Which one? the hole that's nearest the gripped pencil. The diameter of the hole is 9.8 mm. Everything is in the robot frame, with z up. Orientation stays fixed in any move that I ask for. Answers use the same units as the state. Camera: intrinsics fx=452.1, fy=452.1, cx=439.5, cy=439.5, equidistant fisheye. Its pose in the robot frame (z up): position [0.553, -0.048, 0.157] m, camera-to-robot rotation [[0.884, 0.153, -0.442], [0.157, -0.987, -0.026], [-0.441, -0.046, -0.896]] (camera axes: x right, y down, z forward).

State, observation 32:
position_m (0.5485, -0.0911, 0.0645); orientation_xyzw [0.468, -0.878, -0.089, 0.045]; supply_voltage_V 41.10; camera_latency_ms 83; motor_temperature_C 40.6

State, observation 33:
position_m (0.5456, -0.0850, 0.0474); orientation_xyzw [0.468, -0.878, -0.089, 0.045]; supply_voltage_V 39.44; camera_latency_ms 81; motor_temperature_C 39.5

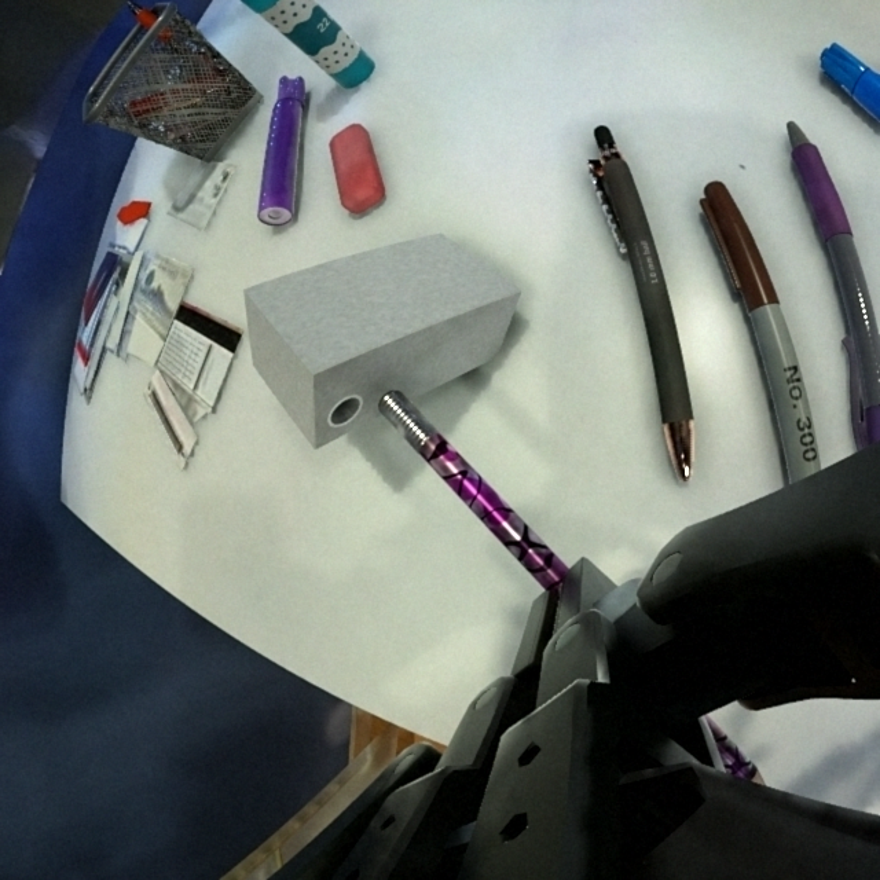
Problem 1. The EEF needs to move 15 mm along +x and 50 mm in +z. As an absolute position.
(0.5606, -0.0850, 0.0974)

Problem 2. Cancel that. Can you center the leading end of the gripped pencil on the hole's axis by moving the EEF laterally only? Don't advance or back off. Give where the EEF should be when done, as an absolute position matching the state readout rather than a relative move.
(0.5407, -0.0924, 0.0555)
